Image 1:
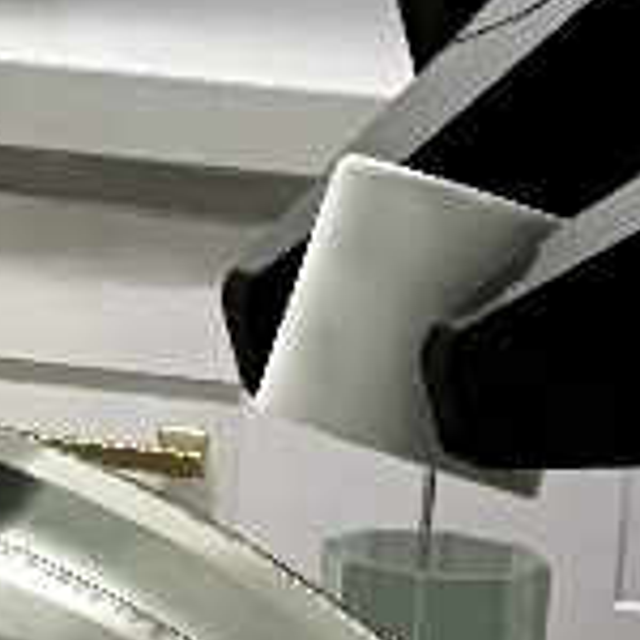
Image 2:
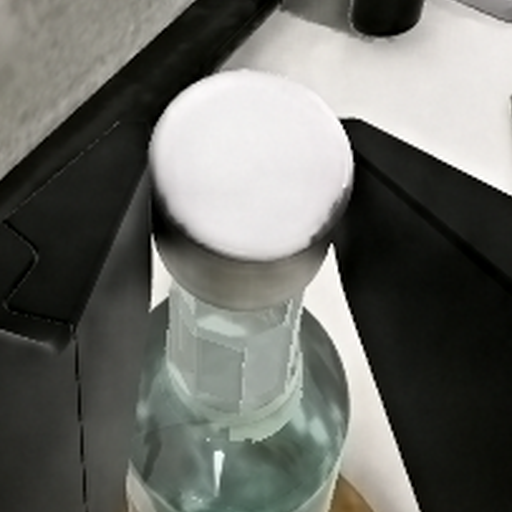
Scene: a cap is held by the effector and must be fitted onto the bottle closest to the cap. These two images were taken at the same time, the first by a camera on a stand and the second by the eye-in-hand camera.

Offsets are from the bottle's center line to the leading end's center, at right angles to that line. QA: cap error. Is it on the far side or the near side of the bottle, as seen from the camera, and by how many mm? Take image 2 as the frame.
Far side, 4.6 mm

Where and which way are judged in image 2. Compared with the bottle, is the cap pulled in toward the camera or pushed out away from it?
Pushed out

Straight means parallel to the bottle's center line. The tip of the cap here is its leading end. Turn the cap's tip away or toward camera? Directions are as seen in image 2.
toward

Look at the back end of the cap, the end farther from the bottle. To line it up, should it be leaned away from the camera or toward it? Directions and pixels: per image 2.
Away

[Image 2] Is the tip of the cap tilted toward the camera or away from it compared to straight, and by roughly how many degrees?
Away from the camera, 17°

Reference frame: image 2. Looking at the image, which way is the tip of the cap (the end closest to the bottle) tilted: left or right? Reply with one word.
left
